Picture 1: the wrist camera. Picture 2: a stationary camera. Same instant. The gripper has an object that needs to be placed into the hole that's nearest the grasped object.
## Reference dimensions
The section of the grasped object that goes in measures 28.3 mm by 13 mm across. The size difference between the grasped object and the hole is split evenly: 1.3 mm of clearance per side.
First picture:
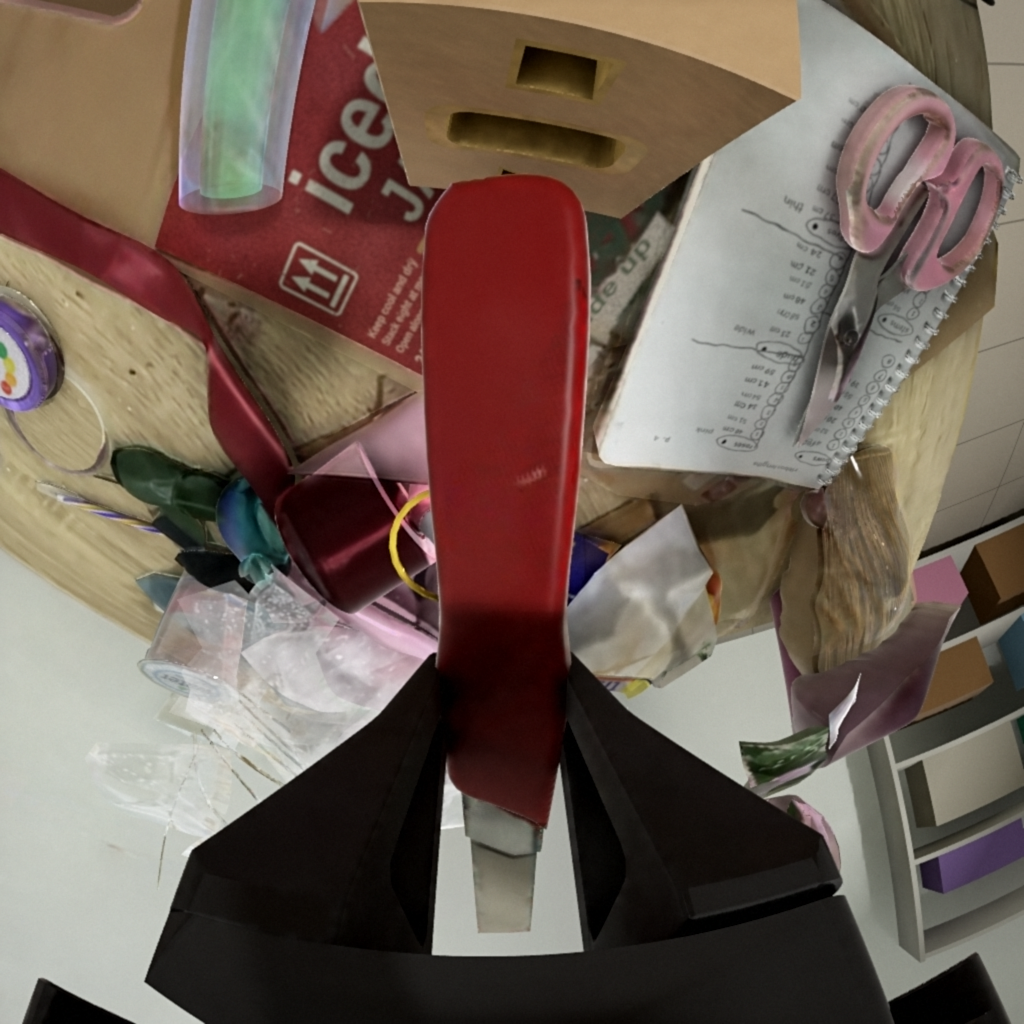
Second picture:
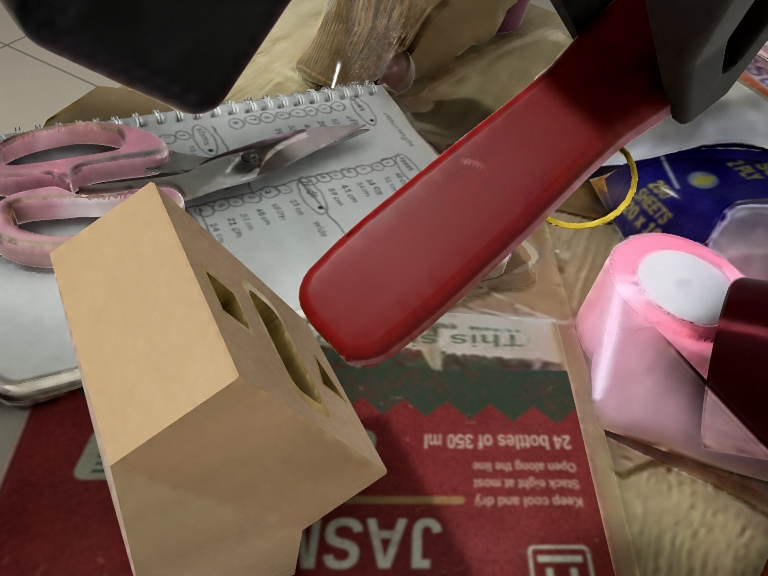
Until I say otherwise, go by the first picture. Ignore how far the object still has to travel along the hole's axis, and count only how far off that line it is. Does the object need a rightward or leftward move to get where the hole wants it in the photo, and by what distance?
Rightward, 3.5 mm
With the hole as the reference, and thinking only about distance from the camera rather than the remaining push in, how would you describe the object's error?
Further from the camera than the target
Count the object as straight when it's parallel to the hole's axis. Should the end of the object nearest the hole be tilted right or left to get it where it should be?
right
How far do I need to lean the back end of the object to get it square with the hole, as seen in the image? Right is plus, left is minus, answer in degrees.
-7.3°
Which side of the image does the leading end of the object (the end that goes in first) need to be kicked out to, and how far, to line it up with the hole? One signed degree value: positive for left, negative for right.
-7.3°
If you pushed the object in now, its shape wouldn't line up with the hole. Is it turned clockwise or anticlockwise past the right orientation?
It's turned anticlockwise past it.
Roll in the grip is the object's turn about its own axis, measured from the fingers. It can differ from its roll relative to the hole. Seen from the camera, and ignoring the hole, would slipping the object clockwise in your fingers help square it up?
Yes
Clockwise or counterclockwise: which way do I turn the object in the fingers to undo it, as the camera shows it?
clockwise
